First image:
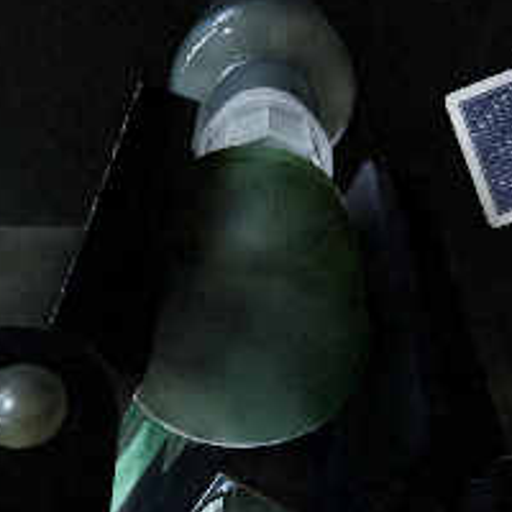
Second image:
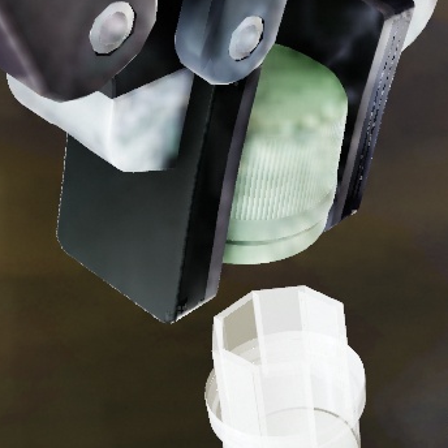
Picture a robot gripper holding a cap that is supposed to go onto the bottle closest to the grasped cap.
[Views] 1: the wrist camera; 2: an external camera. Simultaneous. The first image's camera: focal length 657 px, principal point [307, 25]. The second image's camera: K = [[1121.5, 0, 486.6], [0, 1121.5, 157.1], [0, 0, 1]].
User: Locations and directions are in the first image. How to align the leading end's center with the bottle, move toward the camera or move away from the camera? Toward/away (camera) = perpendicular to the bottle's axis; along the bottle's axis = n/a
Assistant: Away
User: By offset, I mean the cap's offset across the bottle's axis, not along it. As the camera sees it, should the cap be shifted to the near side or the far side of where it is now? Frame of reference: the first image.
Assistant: the far side
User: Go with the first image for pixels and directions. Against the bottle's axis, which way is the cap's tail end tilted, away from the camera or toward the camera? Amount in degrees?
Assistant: Away, 13 degrees
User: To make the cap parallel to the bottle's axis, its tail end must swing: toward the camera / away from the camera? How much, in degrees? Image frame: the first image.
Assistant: Toward, 13 degrees
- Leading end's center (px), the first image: [250, 229]
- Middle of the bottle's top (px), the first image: [264, 189]
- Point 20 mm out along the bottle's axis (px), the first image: [265, 248]
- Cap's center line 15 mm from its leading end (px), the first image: [247, 322]
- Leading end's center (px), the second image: [236, 207]
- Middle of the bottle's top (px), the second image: [279, 326]
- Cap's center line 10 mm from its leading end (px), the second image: [243, 147]
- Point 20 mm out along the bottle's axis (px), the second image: [266, 213]
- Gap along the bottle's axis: 21.9 mm
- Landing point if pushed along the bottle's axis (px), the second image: [252, 332]
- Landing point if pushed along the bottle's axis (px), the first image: [253, 168]
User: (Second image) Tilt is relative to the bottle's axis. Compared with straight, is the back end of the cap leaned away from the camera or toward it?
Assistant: Toward the camera
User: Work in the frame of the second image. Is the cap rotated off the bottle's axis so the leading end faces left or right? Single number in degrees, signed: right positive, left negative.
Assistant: -12
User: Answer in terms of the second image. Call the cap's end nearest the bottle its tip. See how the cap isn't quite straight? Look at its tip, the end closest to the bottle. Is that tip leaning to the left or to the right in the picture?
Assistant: Left
